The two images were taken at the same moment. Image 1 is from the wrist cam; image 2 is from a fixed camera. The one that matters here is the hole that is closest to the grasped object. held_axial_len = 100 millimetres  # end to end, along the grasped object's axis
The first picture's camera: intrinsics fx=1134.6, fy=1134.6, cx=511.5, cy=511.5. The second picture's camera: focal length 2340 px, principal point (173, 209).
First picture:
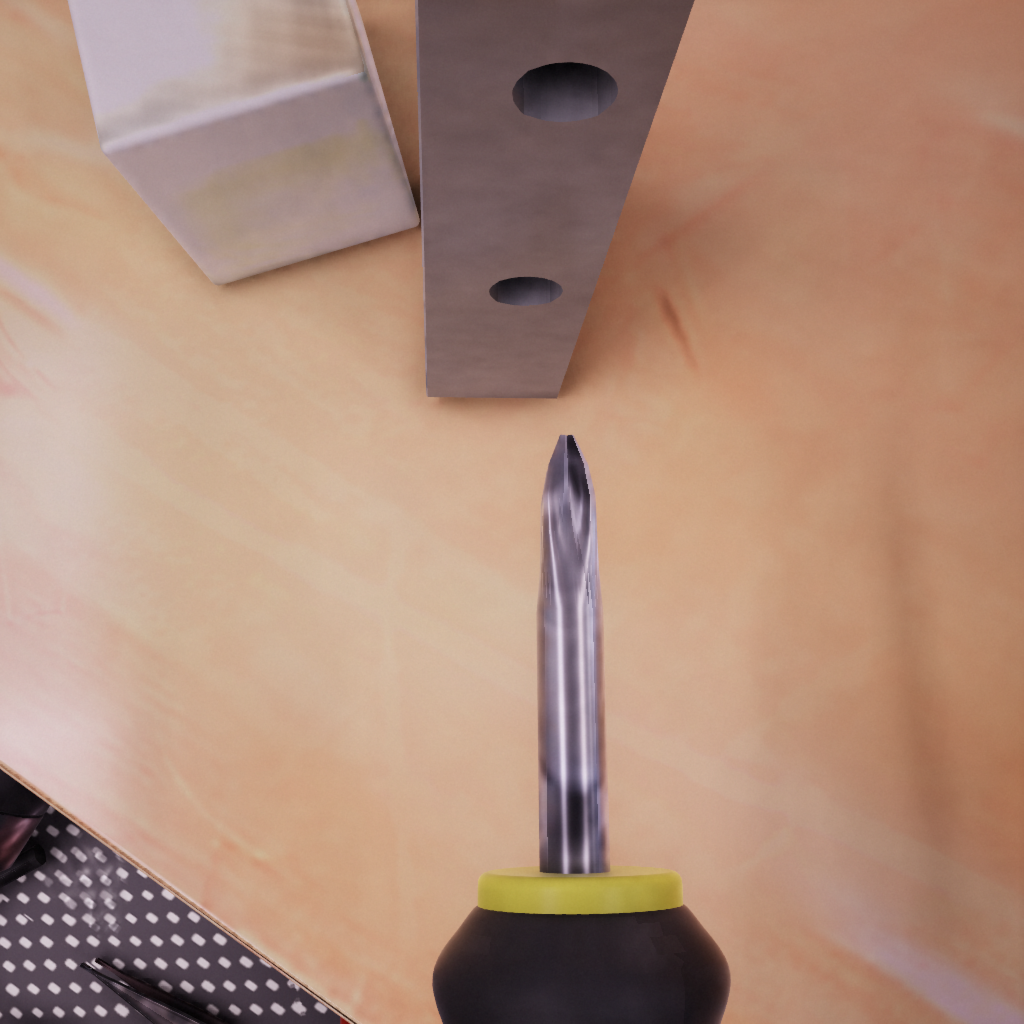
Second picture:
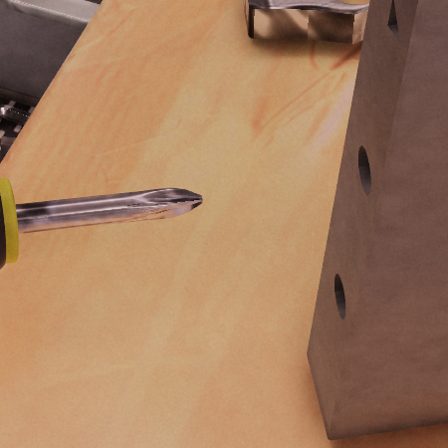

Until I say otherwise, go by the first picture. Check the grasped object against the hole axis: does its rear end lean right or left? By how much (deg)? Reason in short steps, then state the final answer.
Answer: Leading end at (566, 436)
30 mm back along its center line: (572, 780)
If it were straight, that would be at (572, 779)
The difference has a component of 0.1 px left
At about 11.93 px/mm, that's 0.1 / 11.93 = 0.0 mm
Its rear end leans asin(0.0 / 30) = 0° that way
Final answer: 0 degrees

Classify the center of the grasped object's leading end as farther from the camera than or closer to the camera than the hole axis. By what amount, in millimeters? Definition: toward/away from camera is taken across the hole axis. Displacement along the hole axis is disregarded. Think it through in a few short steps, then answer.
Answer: The first picture: leading end at (566, 436), hole at (564, 94)
The second picture: leading end at (202, 199), hole at (364, 170)
Let g be the gap along the axis, d the offset away from the first picture's camera, and s the offset to the right in the first picture
s ≈ -0.4 mm
In the first picture it looks 28.9 mm out along the axis: 0.85 g + 0.53 d = 28.9
In the second picture it looks 1.4 mm across the axis (down is positive): 0.64 d + 0.76 s = 1.4
Solving: g = 32.3 mm, d = 2.7 mm
Final answer: farther, 2.7 mm

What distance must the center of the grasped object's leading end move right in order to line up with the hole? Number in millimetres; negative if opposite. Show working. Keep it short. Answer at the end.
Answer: Leading end at (566, 436), hole at (564, 94)
Gap along the axis ≈ 32.3 mm
Pushed straight in, it lands at (560, 109)
Its miss has a component of 4.0 px left
Scale that way ≈ 10.61 px/mm
Offset = 4.0 / 10.61 = 0.4 mm
Final answer: 0.4

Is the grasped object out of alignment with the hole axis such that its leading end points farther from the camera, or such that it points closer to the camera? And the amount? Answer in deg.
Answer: farther, 2 degrees
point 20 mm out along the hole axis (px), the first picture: (568, 295)
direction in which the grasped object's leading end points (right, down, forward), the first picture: [-0.01, -0.97, 0.24]
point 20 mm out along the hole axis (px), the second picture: (264, 183)
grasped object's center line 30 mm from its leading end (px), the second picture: (49, 215)
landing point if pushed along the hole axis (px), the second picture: (362, 178)
